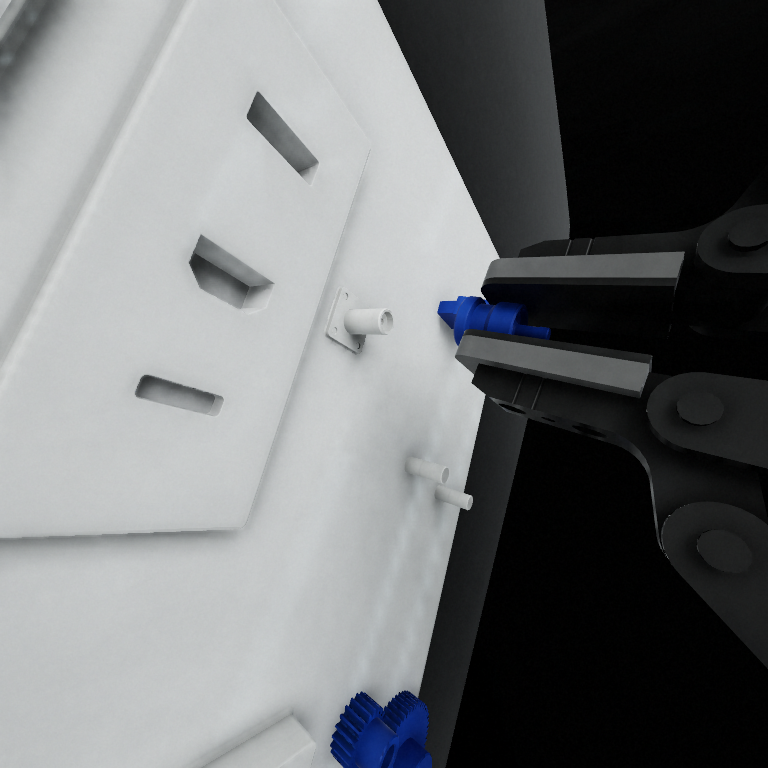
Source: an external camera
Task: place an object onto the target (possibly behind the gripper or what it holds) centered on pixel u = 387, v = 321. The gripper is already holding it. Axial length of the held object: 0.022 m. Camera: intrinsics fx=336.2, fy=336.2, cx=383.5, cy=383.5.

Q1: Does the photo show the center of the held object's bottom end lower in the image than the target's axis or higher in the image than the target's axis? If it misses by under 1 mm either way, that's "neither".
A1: neither
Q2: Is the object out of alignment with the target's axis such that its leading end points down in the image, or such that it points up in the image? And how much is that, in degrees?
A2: 8.4° up
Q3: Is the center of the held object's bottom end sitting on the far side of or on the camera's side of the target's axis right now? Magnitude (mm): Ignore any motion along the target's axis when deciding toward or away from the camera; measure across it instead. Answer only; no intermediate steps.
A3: 2 mm to the far side
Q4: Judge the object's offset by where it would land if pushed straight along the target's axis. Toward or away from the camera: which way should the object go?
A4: Toward the camera
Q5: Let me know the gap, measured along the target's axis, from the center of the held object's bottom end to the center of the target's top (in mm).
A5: 25
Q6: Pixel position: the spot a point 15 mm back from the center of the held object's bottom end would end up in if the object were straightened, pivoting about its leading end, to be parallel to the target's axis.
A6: (522, 322)
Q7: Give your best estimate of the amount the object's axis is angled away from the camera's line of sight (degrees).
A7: 65.3
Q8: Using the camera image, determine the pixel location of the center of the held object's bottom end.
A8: (465, 322)
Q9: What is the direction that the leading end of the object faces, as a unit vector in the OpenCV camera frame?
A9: [-0.78, -0.25, 0.58]
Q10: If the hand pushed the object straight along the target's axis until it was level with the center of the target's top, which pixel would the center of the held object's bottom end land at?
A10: (391, 322)
